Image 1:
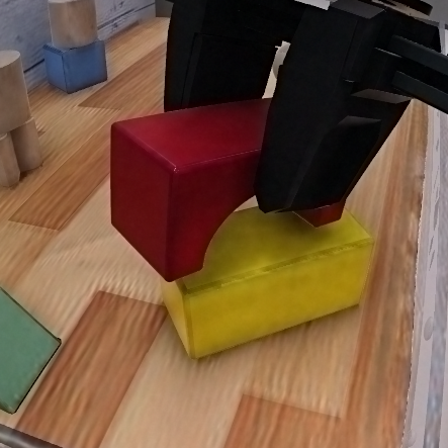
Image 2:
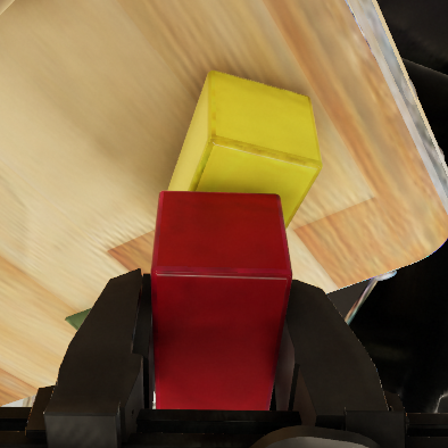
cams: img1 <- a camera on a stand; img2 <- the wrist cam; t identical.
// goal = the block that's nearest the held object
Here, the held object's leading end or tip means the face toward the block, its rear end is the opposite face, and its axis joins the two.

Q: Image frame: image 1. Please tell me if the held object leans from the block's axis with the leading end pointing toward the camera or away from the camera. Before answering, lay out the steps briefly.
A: Leading end at (231, 221)
20 mm back along its center line: (241, 156)
If it were straight, that would be at (232, 159)
The difference has a component of 3.8 px away from the camera
At about 1.97 px/mm, that's 3.8 / 1.97 = 1.9 mm
Its rear end leans asin(1.9 / 20) = 5° that way, so its leading end points toward the camera
Final answer: Toward
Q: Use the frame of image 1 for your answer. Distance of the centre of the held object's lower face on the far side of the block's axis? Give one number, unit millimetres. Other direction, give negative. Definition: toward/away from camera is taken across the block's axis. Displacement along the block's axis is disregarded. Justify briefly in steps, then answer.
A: Image 1: leading end at (231, 221), block at (265, 233)
Image 2: leading end at (214, 280), block at (227, 236)
Let g be the gap along the axis, d the offset away from image 1's camera, and s the offset to the right in image 1
s ≈ -9.9 mm
In image 1 it looks 2.8 mm out along the axis: 0.78 g + 0.63 d + 0.03 s = 2.8
In image 2 it looks 12.0 mm out along the axis: 0.74 g - 0.47 d - 0.48 s = 12.0
Solving: g = 7.2 mm, d = -4.0 mm
Final answer: -4.0
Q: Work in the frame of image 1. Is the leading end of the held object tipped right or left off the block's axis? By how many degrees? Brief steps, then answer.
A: Leading end at (231, 221)
20 mm back along its center line: (241, 156)
If it were straight, that would be at (232, 159)
The difference has a component of 8.6 px right
At about 3.91 px/mm, that's 8.6 / 3.91 = 2.2 mm
Its rear end leans asin(2.2 / 20) = 6° that way, so its leading end points left
Final answer: 6° left
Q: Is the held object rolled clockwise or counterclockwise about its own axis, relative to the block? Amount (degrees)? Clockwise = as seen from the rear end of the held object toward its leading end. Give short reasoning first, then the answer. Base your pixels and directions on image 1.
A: Across its leading end, its midline runs from (135, 253) to (308, 198)
Matched to the block, that would run from (124, 237) to (323, 210)
So it's rolled about 15° counterclockwise
Final answer: 15° counterclockwise
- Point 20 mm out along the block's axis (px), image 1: (269, 176)
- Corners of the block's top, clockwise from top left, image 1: (152, 230), (329, 187), (378, 239), (183, 295)
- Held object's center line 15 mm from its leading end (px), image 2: (215, 320)
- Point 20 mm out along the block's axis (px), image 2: (229, 296)
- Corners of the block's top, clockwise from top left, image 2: (209, 137), (326, 166), (241, 308), (149, 292)
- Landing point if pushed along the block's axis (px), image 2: (214, 260)
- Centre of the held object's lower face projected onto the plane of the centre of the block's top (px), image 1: (231, 241)
